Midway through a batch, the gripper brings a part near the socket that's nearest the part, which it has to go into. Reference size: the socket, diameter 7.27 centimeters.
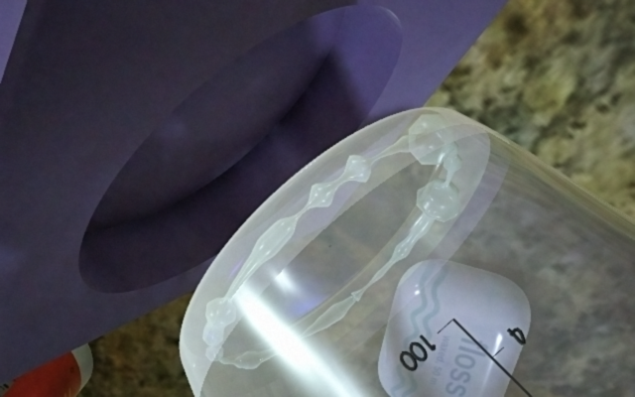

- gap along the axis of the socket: 18.9 mm
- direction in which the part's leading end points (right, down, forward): [-0.63, -0.68, 0.39]
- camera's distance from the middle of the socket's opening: 13.5 cm
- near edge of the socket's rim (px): [192, 91]

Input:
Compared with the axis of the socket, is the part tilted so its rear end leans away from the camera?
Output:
no
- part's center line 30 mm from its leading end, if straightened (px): [435, 364]
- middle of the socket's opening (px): [253, 161]
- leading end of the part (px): [324, 238]
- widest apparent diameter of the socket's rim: 409 px
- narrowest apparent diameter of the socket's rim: 145 px
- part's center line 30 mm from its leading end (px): [435, 362]

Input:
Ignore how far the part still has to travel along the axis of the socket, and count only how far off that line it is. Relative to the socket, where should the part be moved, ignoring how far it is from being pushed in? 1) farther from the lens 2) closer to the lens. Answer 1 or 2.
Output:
2

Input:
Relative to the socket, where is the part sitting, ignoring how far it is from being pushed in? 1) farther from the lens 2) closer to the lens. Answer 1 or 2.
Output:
1
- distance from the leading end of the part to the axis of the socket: 4.7 mm
